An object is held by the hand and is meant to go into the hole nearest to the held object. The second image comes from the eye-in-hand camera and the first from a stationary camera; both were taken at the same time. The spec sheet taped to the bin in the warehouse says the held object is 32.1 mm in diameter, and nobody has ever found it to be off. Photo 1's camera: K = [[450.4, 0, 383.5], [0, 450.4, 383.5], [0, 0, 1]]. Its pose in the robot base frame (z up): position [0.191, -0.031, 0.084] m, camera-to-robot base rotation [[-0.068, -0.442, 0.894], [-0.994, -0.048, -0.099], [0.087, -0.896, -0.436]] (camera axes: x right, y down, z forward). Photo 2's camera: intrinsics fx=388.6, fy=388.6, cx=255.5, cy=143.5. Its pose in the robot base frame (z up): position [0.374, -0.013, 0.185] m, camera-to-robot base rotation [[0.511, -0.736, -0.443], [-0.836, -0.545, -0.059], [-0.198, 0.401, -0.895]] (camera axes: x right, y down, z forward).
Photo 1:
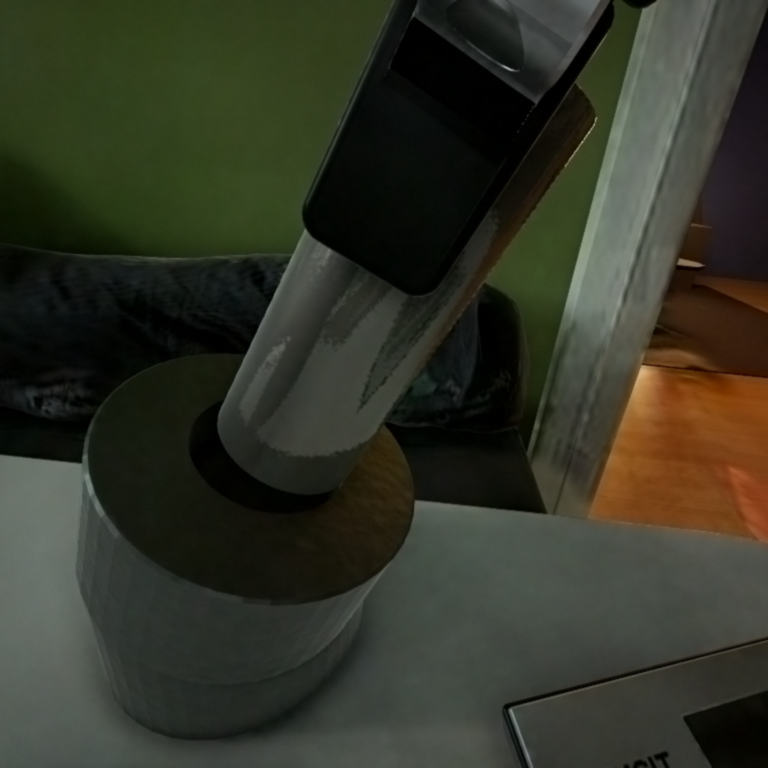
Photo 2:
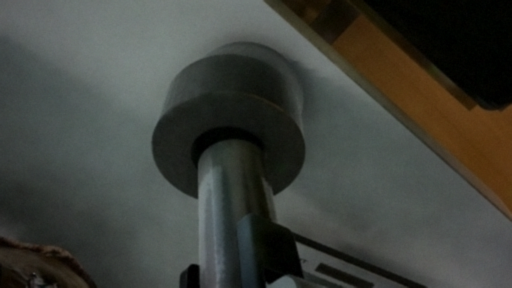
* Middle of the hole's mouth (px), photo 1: [272, 447]
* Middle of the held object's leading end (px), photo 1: [287, 439]
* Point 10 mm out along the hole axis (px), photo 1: [285, 416]
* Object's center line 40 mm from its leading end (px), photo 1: [372, 293]
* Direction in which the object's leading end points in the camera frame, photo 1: [-0.50, 0.75, 0.44]
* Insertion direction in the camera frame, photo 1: [-0.40, 0.76, 0.51]
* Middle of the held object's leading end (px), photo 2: [232, 164]
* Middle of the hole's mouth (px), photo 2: [228, 156]
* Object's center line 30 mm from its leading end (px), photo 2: [237, 214]
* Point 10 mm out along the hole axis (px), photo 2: [227, 170]
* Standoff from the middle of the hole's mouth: 3.9 mm
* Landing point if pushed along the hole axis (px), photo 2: [232, 158]
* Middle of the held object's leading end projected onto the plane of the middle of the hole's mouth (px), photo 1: [282, 451]
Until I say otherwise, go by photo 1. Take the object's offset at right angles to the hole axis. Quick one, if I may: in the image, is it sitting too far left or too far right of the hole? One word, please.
right
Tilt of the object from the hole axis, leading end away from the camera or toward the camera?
Toward
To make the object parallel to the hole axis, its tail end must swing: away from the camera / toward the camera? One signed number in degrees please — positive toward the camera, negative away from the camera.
4
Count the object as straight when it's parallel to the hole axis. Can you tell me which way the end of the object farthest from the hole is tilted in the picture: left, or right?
Right
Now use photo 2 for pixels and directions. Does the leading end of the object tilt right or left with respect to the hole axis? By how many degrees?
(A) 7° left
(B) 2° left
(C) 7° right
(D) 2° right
A
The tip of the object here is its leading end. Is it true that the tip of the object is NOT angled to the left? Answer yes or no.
no
